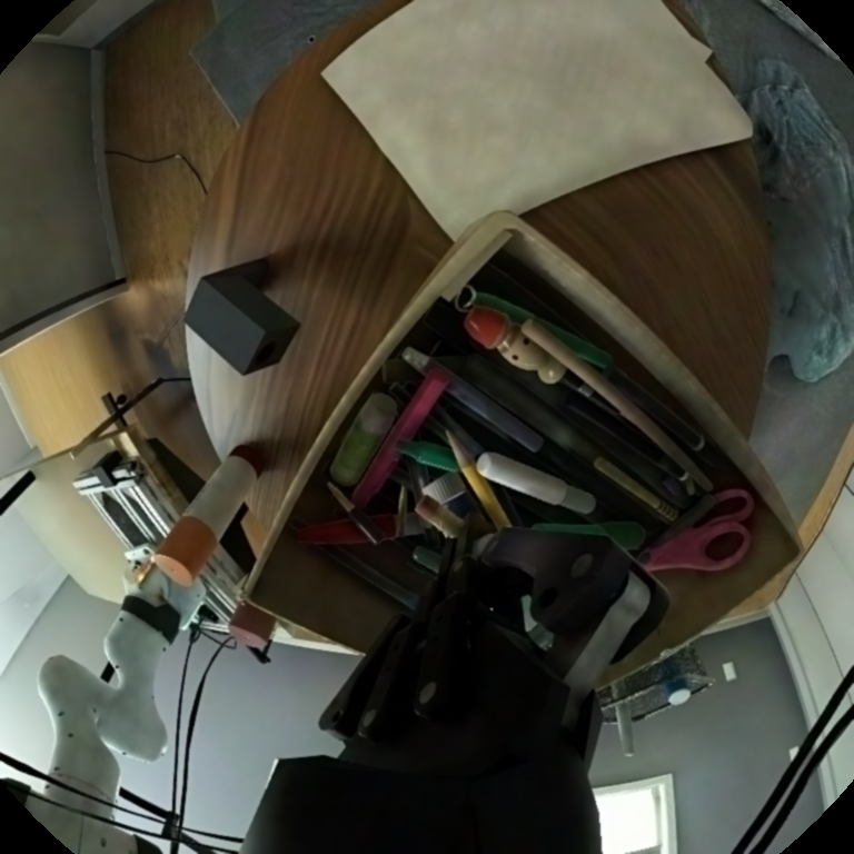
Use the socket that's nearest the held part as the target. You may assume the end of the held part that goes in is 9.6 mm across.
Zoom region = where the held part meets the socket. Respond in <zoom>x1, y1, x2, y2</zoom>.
<zoom>210, 300, 510, 600</zoom>
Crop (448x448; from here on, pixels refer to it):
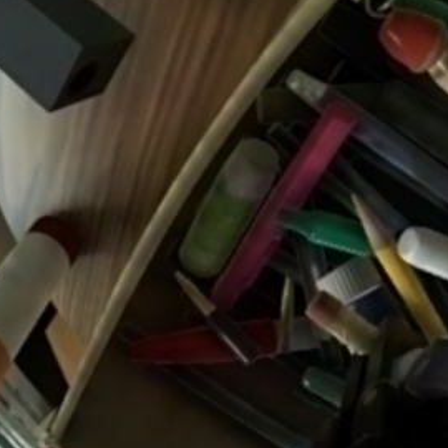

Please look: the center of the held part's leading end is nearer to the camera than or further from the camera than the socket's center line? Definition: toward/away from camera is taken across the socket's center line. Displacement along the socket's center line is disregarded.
Further

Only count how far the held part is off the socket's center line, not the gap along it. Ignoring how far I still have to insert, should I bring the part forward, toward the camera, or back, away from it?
I should bring it forward.

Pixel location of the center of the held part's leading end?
[313, 301]

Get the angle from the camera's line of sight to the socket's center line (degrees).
68 deg

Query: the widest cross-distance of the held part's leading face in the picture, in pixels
31 px

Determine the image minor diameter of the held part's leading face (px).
6 px

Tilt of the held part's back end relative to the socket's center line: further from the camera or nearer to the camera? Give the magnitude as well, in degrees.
Further, 2 deg

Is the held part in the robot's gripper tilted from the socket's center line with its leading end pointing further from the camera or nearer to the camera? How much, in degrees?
Nearer, 2 deg
